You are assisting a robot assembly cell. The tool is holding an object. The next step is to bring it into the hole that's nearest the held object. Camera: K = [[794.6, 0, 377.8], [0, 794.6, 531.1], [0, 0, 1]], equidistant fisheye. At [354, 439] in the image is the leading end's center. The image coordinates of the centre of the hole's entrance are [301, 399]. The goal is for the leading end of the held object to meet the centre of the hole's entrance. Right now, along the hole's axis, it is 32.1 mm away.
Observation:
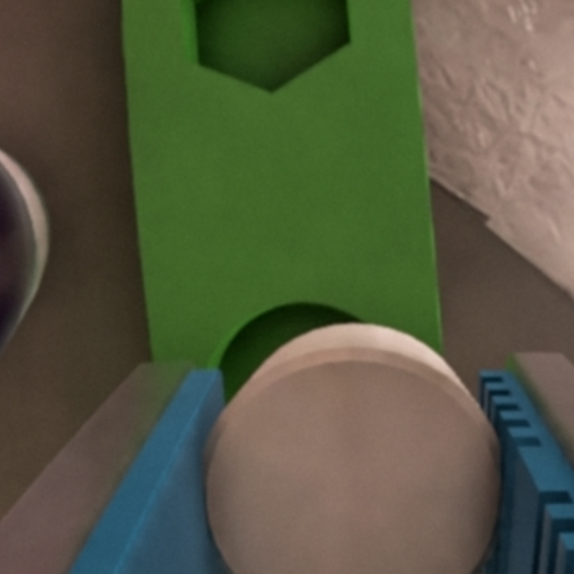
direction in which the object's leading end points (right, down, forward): [-0.02, -0.34, 0.94]
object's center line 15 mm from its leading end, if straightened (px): [356, 467]
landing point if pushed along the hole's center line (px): [351, 402]
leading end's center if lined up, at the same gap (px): [287, 436]

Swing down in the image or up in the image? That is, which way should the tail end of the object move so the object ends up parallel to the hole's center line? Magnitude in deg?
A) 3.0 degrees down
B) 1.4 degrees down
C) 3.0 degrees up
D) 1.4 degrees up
C

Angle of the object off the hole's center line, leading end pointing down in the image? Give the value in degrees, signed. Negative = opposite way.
-3.0

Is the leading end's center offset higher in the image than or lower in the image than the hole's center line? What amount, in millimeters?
0.5 mm lower
